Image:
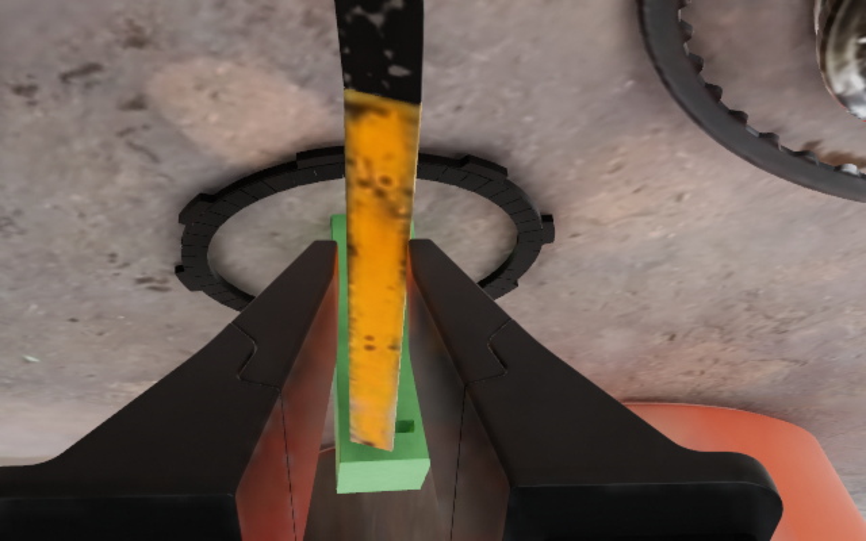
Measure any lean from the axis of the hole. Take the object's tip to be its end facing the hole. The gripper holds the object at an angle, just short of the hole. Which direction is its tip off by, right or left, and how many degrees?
Right, 3.9 degrees

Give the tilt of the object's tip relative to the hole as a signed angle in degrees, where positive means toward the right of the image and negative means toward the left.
+3.9°

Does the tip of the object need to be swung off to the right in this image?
No.

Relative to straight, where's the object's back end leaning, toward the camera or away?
It's leaning away from the camera.

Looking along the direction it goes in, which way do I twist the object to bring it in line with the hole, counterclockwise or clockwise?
Twist it 18.7° counterclockwise.

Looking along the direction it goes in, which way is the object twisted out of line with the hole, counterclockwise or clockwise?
It's twisted 18.7° clockwise out of line.

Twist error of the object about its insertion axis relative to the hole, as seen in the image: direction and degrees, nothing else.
clockwise 18.7°

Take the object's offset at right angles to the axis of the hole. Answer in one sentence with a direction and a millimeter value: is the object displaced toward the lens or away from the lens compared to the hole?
It is displaced 8.3 mm toward the lens.

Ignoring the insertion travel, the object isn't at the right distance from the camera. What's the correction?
Move it farther from the camera.

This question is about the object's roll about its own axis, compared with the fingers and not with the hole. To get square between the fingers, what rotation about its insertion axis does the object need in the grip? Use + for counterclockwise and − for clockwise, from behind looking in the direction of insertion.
15.9°

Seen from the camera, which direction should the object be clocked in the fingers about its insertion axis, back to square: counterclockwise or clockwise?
counterclockwise

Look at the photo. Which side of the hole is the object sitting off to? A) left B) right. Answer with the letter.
A

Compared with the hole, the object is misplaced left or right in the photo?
Left

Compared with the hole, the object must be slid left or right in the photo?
Right
